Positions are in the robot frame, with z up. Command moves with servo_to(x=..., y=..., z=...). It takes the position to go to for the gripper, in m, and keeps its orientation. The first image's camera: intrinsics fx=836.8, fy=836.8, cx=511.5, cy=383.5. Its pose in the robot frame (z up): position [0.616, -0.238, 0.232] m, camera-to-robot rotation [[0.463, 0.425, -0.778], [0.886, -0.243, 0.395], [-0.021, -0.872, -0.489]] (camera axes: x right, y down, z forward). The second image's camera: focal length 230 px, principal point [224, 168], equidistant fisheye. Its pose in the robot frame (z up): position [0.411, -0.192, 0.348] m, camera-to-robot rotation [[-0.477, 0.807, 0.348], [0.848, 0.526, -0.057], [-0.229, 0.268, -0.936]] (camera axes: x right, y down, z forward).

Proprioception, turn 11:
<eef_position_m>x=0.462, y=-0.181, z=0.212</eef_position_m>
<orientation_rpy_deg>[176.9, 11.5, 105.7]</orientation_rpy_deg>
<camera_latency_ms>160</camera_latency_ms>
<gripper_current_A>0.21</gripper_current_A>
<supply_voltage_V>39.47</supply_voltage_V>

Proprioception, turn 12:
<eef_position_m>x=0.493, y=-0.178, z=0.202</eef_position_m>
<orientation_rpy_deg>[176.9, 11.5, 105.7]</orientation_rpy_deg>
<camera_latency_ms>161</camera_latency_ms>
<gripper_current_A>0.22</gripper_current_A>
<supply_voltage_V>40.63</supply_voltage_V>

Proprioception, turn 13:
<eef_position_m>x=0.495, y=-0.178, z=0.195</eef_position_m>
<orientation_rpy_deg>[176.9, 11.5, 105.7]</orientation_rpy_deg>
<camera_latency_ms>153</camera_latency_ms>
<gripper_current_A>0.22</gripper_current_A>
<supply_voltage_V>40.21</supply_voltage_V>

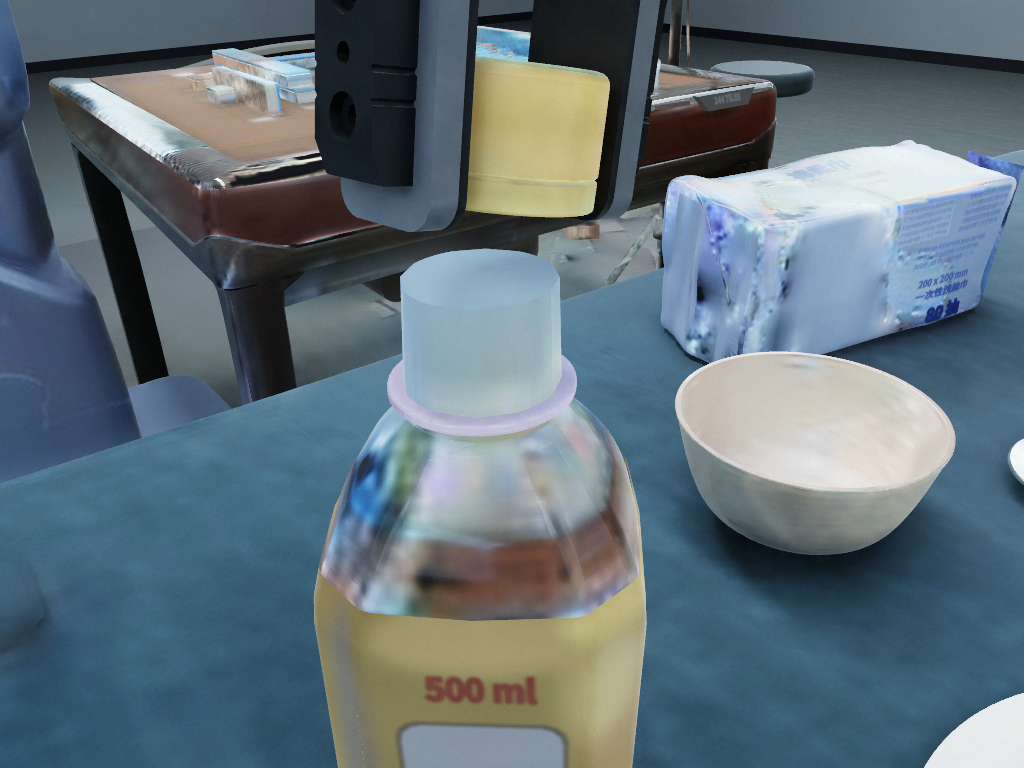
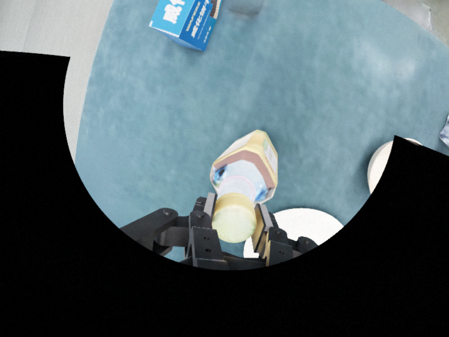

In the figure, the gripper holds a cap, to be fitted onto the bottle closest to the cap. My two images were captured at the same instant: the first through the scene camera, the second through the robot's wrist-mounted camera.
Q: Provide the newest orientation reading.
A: [176.9, 11.5, 105.7]

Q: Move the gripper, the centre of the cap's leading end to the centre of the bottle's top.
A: servo_to(x=0.495, y=-0.182, z=0.183)

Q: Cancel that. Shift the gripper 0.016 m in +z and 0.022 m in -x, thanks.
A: servo_to(x=0.473, y=-0.178, z=0.211)

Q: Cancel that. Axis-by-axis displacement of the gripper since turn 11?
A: x=0.033, y=0.003, z=-0.017
